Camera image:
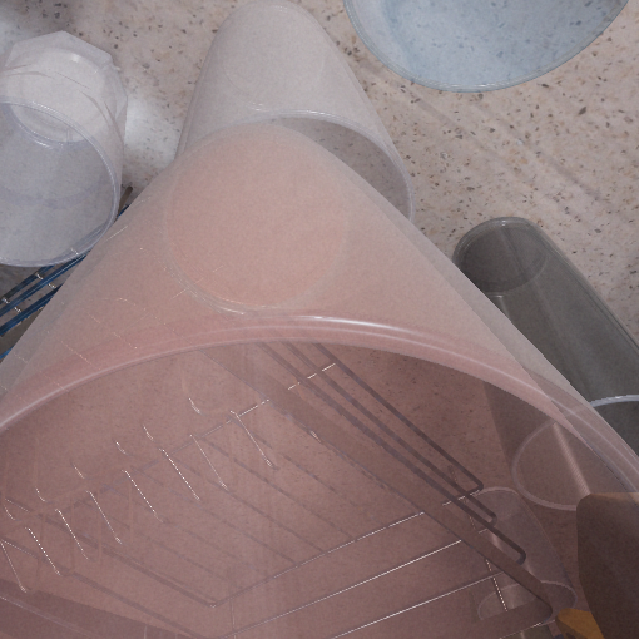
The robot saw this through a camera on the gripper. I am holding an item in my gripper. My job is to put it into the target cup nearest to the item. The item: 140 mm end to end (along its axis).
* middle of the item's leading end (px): [254, 216]
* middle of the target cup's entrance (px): [289, 223]
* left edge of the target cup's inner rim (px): [170, 232]
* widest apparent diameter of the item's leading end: 193 px
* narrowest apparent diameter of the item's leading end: 181 px
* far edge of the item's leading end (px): [263, 303]
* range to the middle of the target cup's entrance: 21.8 cm
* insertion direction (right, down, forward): [-0.02, -0.53, 0.85]
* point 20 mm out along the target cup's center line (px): [294, 263]
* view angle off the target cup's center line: 38 deg
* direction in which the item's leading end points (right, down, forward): [-0.02, -0.25, 0.97]
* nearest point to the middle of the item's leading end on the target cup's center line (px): [292, 246]
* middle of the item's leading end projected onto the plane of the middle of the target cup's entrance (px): [253, 193]
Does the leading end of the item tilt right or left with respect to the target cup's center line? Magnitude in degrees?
1 deg left
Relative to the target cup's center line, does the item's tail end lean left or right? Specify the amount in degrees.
1 deg right
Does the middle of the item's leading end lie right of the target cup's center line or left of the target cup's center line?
left
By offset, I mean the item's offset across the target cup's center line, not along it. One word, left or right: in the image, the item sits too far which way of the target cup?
left
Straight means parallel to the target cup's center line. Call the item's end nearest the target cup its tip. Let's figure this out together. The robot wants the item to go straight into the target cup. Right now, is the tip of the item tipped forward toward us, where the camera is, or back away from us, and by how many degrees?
Back away from us, 17 degrees.
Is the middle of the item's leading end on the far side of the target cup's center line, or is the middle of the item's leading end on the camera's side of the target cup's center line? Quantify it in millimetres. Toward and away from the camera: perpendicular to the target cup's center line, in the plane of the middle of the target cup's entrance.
13.2 mm to the camera's side
